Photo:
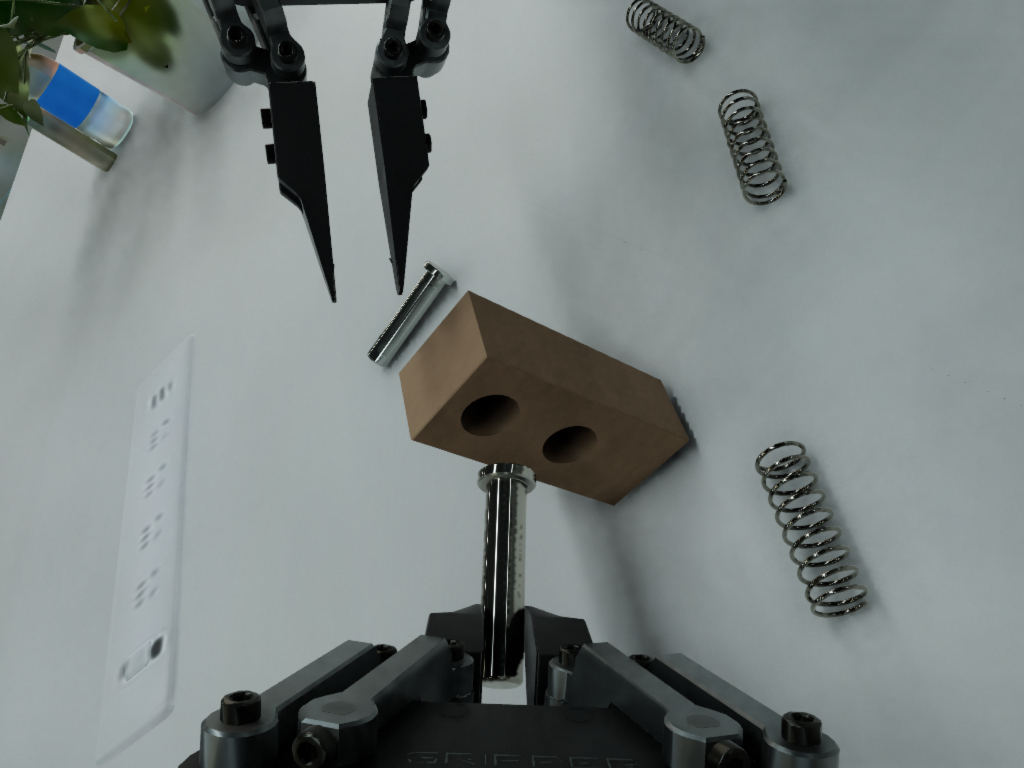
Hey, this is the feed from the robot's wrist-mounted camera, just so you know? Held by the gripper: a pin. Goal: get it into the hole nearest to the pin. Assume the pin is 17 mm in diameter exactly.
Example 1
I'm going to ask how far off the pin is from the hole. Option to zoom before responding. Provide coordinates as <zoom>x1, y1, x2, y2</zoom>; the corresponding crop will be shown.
<zoom>300, 320, 670, 690</zoom>
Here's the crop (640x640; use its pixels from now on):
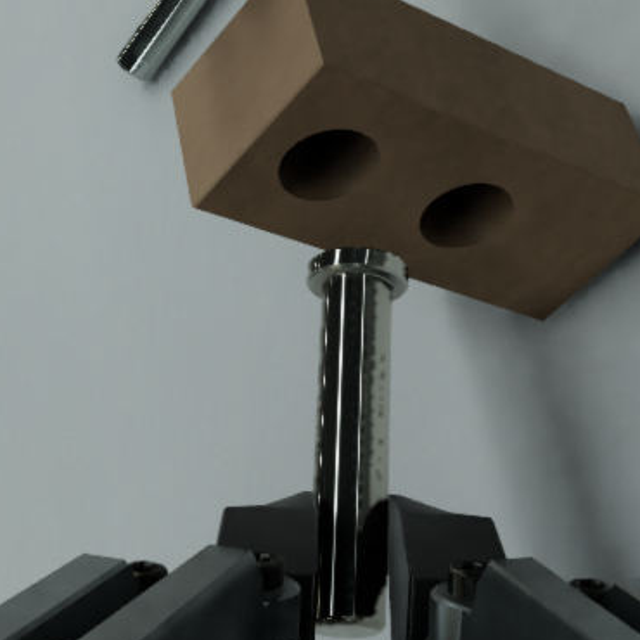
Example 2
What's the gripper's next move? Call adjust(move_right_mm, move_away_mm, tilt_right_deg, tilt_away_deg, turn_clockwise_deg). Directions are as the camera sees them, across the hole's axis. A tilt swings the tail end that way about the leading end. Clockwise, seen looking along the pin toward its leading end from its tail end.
adjust(-0.1, -5.2, 15, -11, 0)
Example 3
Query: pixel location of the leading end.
[357, 267]
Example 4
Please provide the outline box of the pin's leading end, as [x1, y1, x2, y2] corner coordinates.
[306, 245, 408, 288]
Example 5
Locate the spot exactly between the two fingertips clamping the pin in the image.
[350, 509]
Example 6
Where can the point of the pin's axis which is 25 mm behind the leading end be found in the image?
[353, 411]
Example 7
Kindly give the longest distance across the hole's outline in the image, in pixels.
105
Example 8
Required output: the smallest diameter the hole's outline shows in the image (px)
68
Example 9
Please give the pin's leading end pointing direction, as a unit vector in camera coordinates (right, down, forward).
[0.03, -0.86, 0.51]
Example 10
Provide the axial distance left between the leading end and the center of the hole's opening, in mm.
18.7
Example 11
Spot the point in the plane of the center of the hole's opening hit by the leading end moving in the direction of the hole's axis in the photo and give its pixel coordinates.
[335, 184]
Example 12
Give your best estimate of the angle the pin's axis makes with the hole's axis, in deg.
19
